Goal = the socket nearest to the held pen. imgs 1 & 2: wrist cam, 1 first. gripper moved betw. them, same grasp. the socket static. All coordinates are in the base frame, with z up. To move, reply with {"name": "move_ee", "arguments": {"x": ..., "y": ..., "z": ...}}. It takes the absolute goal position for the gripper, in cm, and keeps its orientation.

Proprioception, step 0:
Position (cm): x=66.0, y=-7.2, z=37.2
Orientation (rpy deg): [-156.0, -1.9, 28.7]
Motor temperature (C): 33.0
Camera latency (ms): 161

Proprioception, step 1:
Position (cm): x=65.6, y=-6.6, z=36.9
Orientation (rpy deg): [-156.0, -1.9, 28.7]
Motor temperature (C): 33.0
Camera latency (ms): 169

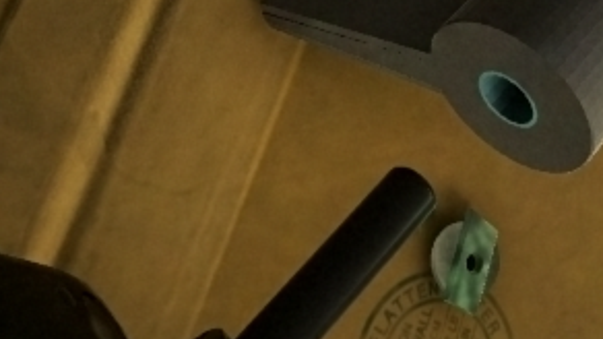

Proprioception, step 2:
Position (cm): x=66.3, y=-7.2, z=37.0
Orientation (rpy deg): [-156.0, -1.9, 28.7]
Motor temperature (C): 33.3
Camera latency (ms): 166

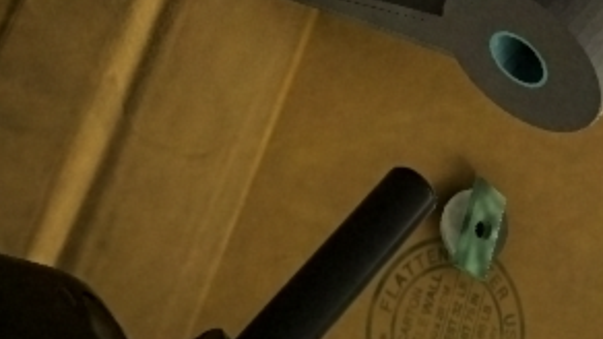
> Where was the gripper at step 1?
x=65.6, y=-6.6, z=36.9
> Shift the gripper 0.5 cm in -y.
{"name": "move_ee", "arguments": {"x": 66.3, "y": -7.7, "z": 37.0}}
